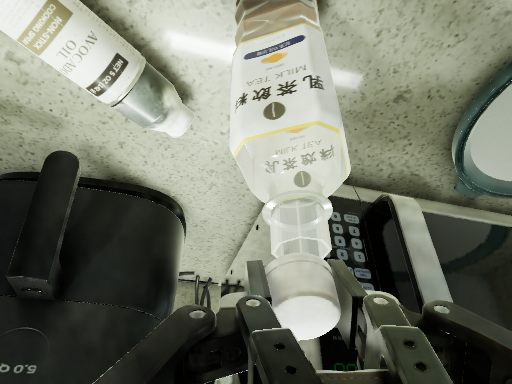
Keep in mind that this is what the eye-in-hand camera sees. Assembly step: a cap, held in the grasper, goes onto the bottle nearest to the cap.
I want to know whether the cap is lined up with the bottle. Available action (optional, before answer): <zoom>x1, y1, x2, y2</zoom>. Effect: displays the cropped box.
<zoom>220, 170, 380, 330</zoom>
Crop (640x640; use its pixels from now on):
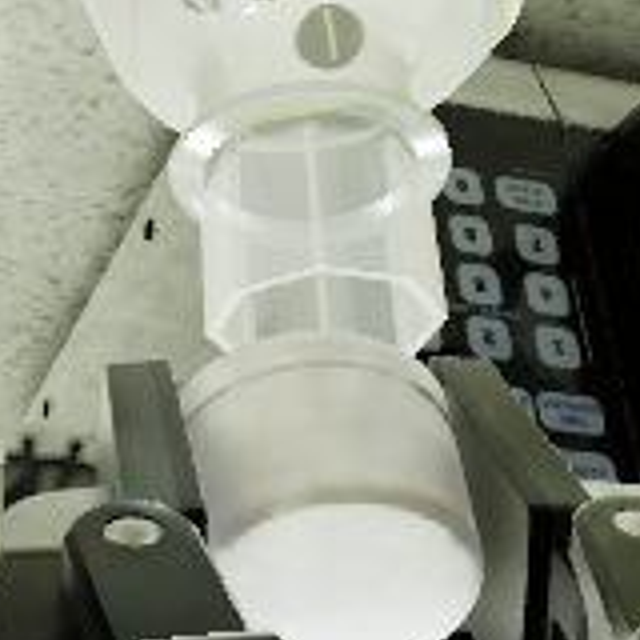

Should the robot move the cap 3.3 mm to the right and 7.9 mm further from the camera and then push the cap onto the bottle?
No. That move goes the wrong way. Swing the cap's rear end 4° to the left and 16° further from the camera, pivoting on its leading end. Move the cap 3.3 mm to the right and 7.9 mm nearer to the camera. Then push it straight on.
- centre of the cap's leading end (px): (304, 427)
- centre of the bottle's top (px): (325, 326)
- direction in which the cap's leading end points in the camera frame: [-0.05, -0.59, 0.80]
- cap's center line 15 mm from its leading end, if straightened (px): (315, 560)
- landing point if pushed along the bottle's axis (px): (299, 361)
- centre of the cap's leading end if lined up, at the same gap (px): (331, 394)
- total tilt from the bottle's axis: 16°
